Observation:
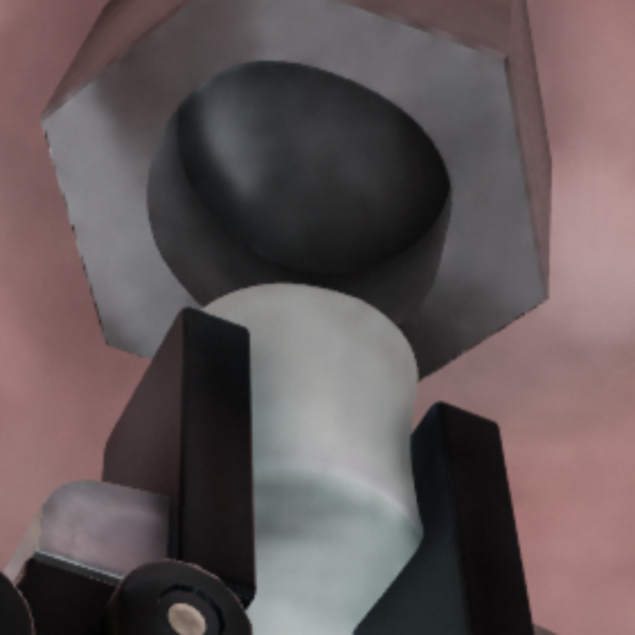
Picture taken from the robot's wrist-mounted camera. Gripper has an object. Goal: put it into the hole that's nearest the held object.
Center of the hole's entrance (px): (293, 211)
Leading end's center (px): (287, 369)
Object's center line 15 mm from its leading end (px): (285, 469)
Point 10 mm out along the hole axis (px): (281, 256)
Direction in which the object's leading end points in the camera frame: [0.03, -0.62, 0.78]
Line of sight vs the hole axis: 30°
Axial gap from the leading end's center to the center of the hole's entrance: 6.4 mm
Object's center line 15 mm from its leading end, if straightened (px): (267, 450)
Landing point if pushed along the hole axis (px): (295, 338)
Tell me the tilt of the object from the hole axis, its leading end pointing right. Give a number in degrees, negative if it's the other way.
-9
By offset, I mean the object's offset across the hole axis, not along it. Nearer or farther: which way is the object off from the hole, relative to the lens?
Farther
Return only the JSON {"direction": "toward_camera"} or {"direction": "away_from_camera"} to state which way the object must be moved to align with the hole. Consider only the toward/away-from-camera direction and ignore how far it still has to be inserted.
{"direction": "toward_camera"}
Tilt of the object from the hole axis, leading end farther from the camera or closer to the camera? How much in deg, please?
8° closer
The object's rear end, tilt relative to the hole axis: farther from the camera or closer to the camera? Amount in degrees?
8° farther
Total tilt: 12°
